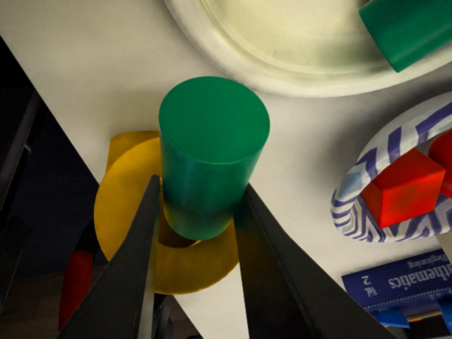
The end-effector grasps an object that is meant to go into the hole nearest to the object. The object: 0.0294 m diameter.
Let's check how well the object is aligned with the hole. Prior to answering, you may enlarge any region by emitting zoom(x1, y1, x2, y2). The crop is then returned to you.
zoom(90, 50, 320, 280)
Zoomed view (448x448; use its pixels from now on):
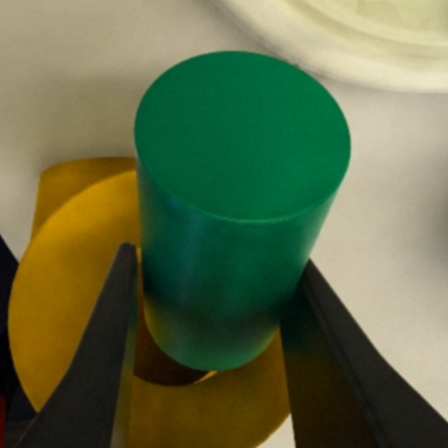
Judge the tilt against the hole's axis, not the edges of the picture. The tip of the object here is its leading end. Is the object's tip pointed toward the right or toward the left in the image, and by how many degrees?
Toward the right, 7°
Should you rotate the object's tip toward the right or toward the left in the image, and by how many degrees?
Toward the left, 7°
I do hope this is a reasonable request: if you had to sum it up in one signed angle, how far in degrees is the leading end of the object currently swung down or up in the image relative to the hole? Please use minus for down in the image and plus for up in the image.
-13°
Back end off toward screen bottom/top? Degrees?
Toward screen top, 13°
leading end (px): (213, 305)
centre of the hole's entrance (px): (175, 310)
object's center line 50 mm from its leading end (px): (237, 170)
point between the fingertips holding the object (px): (205, 251)
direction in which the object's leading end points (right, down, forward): [-0.14, 0.50, 0.86]
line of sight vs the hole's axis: 13 degrees
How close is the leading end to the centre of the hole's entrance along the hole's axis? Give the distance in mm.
Hard to tell when looking along the axis: probably 2 to 17 mm. A look from the side would help.
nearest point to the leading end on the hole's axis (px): (178, 306)
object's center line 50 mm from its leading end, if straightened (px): (283, 243)
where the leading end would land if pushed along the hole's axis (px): (209, 309)
